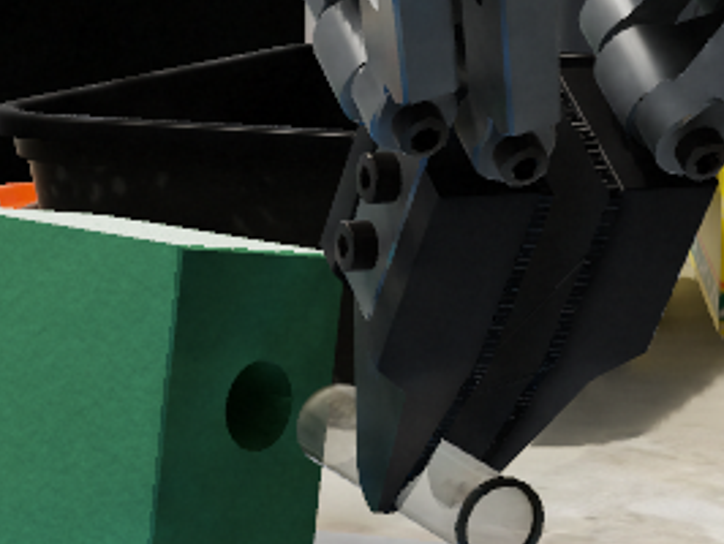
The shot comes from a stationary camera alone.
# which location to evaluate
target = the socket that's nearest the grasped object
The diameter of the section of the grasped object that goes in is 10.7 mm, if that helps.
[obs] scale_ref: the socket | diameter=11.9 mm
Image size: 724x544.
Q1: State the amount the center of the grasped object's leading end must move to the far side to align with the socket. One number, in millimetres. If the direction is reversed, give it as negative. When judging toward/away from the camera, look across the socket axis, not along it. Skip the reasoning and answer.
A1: -1
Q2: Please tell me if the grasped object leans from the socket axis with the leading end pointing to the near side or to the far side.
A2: Far side
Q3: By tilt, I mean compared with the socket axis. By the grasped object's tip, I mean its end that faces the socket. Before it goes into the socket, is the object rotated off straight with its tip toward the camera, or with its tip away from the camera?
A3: It's rotated with its tip away from the camera.
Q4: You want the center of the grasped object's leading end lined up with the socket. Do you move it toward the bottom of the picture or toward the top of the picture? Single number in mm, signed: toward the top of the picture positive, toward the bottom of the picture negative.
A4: 0
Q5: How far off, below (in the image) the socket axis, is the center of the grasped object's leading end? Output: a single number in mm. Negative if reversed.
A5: 0
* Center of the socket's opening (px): (259, 405)
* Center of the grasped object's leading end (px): (335, 424)
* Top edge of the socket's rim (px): (269, 360)
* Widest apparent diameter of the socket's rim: 92 px
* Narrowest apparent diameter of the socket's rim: 65 px
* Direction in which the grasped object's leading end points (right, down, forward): [-0.48, -0.27, 0.83]
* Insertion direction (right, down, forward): [-0.75, -0.16, 0.64]
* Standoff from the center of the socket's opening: 13 mm
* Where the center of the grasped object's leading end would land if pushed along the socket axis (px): (261, 408)
